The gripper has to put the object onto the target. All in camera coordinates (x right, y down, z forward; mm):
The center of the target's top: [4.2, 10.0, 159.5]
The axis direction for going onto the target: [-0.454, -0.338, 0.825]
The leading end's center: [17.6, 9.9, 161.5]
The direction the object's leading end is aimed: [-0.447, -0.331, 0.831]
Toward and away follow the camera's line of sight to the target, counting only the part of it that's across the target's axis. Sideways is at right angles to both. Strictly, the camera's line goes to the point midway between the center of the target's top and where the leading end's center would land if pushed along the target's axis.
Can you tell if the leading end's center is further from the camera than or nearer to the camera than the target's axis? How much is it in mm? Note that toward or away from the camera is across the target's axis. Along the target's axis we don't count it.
10 mm further
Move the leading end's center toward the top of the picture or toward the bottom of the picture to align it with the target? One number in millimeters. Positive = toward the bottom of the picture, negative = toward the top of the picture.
8
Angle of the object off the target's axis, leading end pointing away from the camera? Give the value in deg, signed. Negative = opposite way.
1
